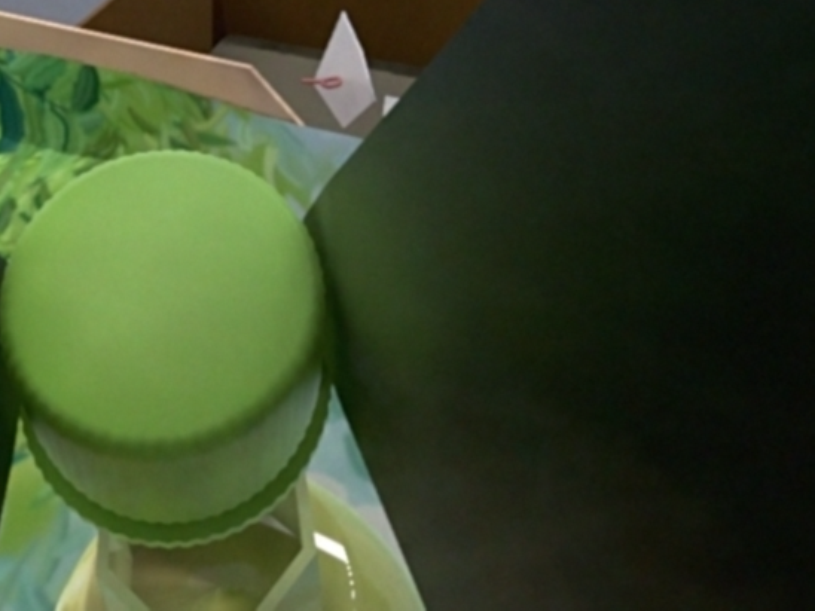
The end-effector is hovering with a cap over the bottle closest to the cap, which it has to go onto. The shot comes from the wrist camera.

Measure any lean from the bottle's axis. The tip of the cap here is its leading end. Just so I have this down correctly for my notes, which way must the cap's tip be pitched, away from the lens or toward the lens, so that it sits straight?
Toward

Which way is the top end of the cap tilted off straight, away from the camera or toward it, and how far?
Toward the camera, 15.5 degrees

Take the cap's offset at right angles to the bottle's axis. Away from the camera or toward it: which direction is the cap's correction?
Toward the camera.

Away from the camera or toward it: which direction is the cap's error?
Away from the camera.

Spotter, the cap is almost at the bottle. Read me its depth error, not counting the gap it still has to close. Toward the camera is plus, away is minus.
-2.7 mm
